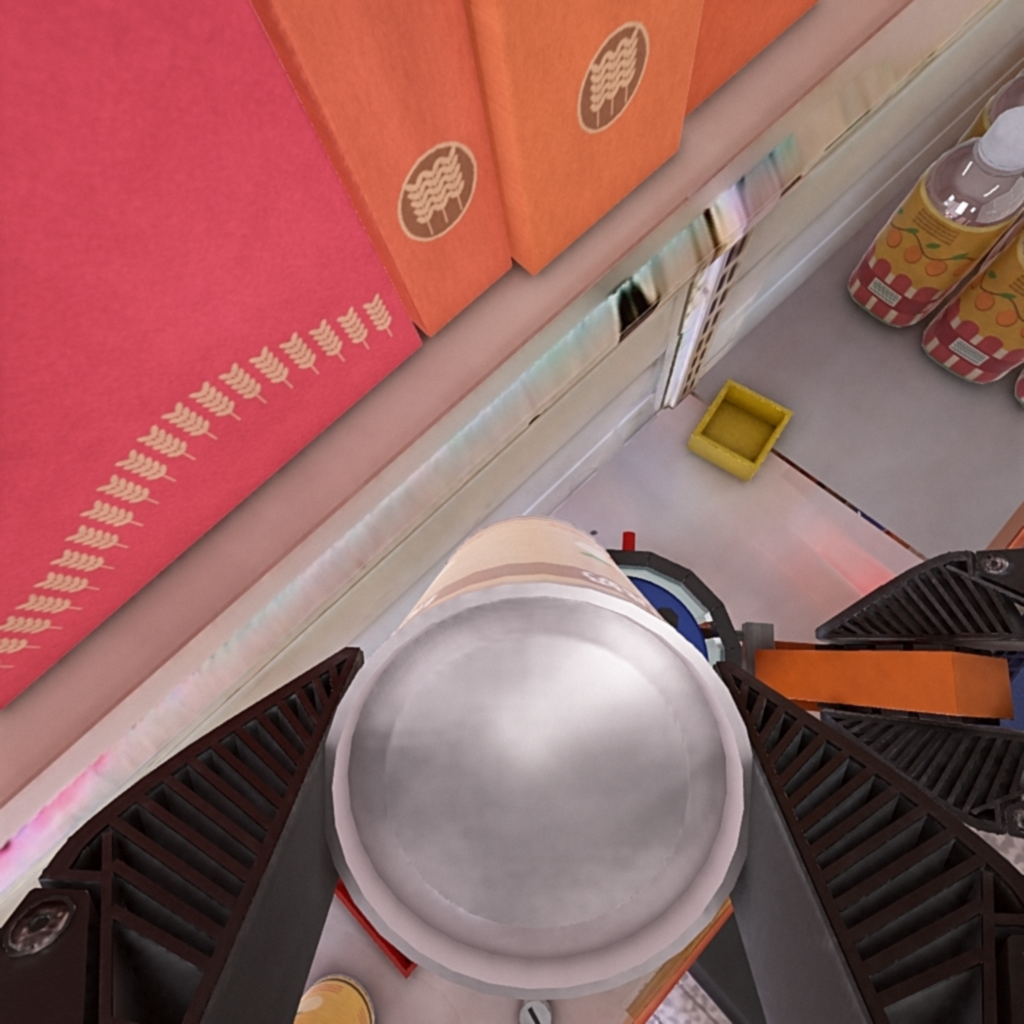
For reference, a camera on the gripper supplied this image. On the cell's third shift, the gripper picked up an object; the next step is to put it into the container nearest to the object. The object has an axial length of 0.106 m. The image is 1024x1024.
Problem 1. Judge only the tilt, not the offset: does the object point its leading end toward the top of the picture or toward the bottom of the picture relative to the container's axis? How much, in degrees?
20° up
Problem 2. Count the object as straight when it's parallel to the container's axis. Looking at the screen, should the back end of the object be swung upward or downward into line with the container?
upward
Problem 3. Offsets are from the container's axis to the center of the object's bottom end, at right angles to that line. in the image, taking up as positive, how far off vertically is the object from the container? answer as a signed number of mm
+15.2 mm
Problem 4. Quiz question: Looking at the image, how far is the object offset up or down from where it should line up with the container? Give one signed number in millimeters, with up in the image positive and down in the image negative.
+15.2 mm
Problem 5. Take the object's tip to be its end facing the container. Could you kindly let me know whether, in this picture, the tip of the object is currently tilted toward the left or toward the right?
The tip is tilted toward the left.
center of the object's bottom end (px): [530, 610]
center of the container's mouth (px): [624, 661]
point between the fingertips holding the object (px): [534, 694]
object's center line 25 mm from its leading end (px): [531, 633]
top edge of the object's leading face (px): [529, 514]
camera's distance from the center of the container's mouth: 21.5 cm
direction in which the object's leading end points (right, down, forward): [0.02, -0.09, 1.00]
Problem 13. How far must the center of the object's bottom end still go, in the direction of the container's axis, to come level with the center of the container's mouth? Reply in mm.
Hard to tell from nearly end-on: roughly 11 to 33 mm. A look from the side would help.
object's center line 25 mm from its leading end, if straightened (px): [521, 601]
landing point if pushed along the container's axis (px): [536, 617]
